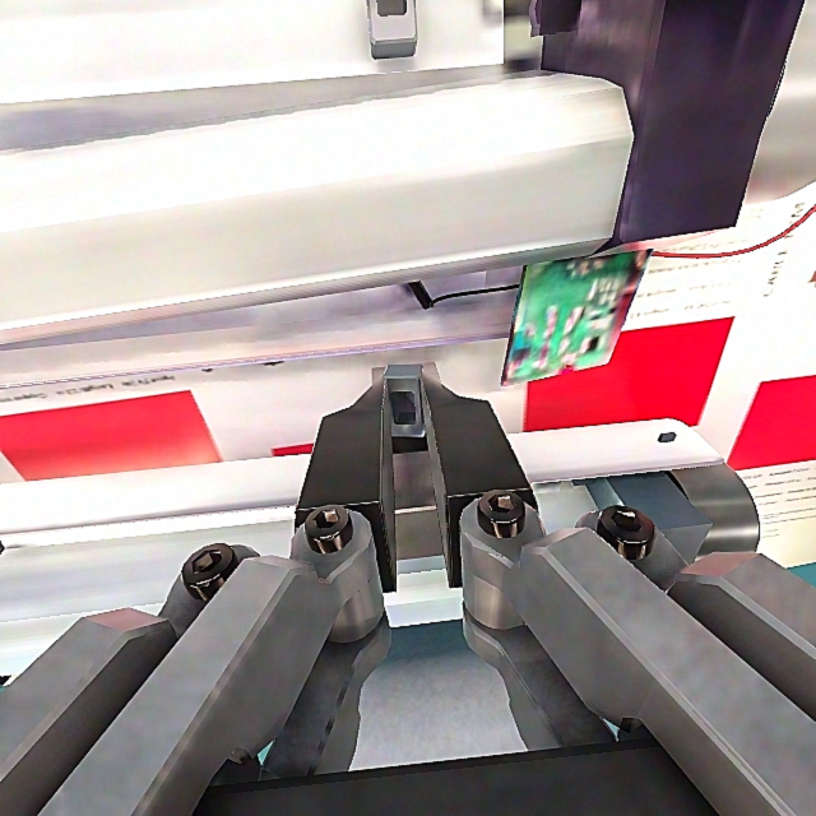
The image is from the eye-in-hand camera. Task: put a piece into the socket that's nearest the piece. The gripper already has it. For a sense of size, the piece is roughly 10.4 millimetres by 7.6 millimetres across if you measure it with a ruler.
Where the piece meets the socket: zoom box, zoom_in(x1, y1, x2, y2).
zoom_in(360, 340, 490, 470)
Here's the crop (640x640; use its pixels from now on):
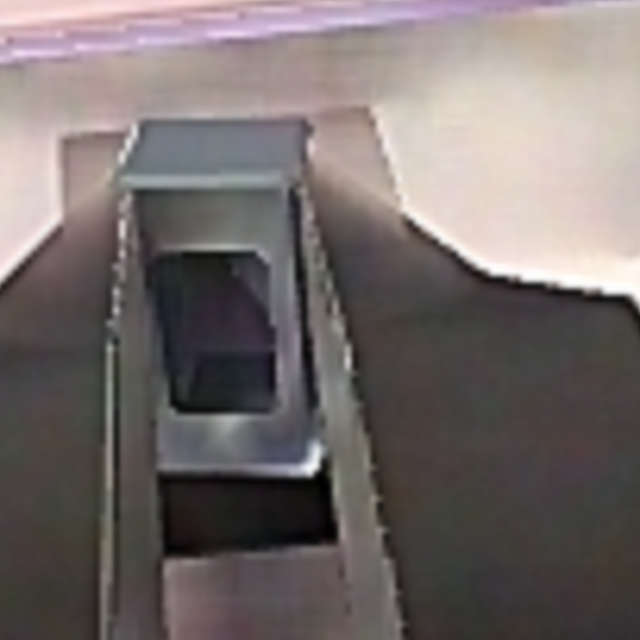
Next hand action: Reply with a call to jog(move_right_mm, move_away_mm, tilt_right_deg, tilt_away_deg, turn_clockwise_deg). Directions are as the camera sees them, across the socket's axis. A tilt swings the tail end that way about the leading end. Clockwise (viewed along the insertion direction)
jog(-0.2, -0.2, 1, -1, -13)
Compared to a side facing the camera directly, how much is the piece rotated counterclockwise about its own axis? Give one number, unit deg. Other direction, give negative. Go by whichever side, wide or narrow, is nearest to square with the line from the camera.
-12
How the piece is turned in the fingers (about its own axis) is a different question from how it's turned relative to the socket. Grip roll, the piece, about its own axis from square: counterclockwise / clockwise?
Clockwise
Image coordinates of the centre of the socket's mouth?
[243, 496]
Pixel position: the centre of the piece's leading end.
[241, 442]
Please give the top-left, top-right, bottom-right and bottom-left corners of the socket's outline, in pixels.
[138, 462], [334, 441], [354, 533], [145, 555]
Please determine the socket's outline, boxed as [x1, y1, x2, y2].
[138, 441, 354, 555]
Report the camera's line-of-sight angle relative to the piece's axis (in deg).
56°
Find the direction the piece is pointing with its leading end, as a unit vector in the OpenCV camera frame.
[0.09, 0.86, 0.51]
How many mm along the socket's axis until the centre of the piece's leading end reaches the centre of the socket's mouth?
4 mm
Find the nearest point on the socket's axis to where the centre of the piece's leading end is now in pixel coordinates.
[238, 444]
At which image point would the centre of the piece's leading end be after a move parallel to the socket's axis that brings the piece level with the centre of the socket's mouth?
[246, 494]
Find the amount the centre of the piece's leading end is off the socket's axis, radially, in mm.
0 mm
